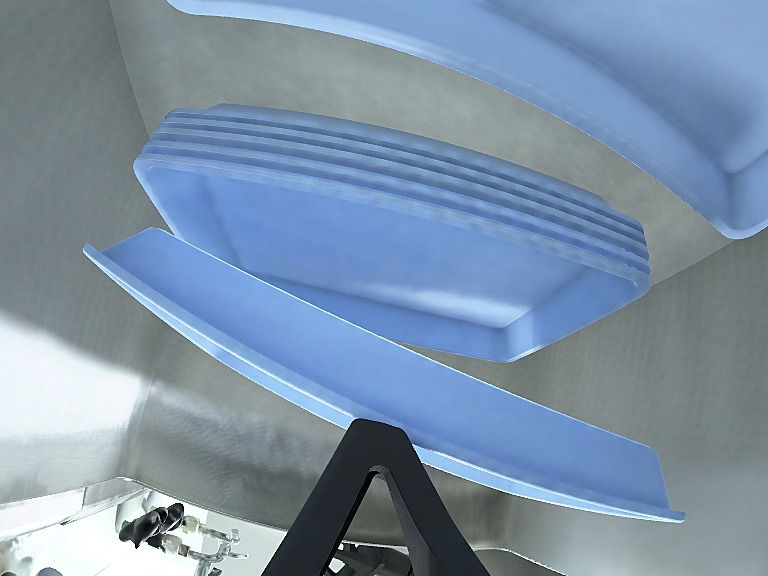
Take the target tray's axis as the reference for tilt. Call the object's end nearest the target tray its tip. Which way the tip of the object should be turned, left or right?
It should be turned to the left.

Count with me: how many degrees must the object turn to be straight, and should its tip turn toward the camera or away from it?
2 degrees, toward the camera.

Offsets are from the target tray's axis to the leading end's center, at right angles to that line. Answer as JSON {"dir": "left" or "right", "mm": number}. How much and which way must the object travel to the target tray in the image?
{"dir": "left", "mm": 15}

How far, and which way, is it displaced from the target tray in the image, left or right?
15 mm right

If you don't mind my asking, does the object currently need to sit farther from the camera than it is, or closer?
farther
